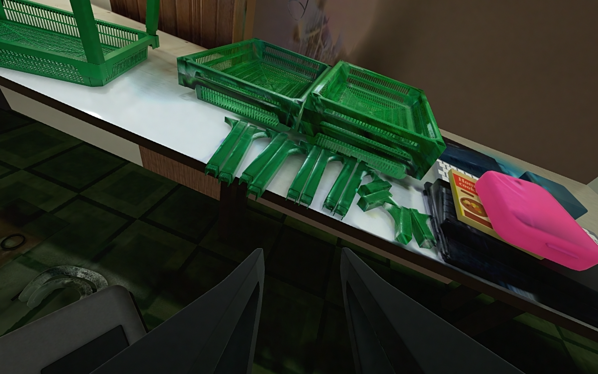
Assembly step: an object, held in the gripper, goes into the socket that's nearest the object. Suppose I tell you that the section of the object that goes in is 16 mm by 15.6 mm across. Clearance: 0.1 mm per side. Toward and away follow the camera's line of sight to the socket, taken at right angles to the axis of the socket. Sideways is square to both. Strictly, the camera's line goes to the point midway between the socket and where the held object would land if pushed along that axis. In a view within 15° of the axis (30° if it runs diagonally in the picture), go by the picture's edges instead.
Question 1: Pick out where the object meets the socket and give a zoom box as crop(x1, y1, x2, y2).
crop(90, 0, 190, 100)
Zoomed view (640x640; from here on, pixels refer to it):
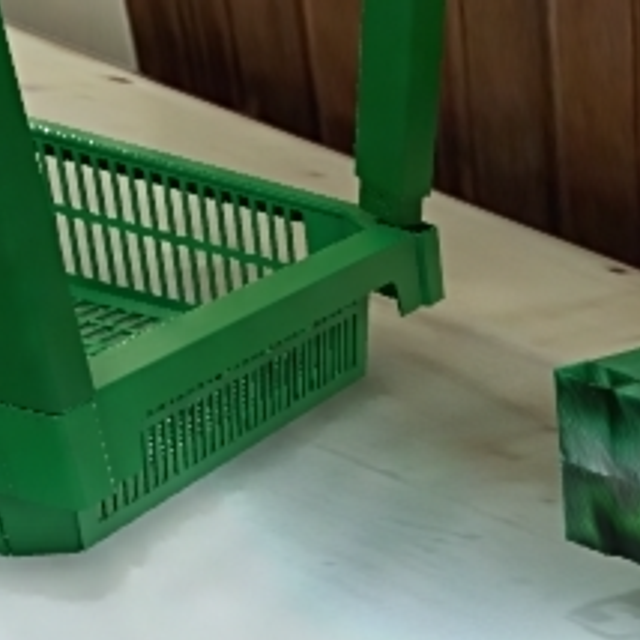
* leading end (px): (389, 215)
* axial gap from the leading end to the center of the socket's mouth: 2.0 mm
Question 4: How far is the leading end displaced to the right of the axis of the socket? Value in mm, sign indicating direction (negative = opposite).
-4.9
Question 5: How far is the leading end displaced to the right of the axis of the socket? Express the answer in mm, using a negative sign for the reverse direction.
-4.9
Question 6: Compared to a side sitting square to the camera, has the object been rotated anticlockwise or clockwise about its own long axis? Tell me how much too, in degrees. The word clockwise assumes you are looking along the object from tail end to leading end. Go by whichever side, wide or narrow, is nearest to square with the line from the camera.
Hard to tell from this view: somewhere between 44.0° clockwise and 15.0° clockwise. I'd look again from closer, or from another side.
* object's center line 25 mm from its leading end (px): (393, 146)
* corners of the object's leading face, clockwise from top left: (356, 206), (383, 203), (421, 224), (395, 227)
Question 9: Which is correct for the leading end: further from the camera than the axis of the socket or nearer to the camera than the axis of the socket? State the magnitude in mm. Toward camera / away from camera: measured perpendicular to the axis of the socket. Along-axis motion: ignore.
Unclear from this view: somewhere between 4.0 mm nearer and 13.0 mm further. A closer look or another angle would help.
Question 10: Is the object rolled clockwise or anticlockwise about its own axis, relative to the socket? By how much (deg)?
Can't tell exactly from this view: probably between 38.0° clockwise and 8.0° clockwise. A closer look or another angle would help.
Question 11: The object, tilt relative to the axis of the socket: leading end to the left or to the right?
left
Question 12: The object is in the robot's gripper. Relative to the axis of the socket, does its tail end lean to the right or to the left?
right
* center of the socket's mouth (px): (404, 223)
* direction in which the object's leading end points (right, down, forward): [-0.43, 0.68, 0.59]
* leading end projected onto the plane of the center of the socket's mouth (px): (390, 221)
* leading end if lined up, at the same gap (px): (403, 217)
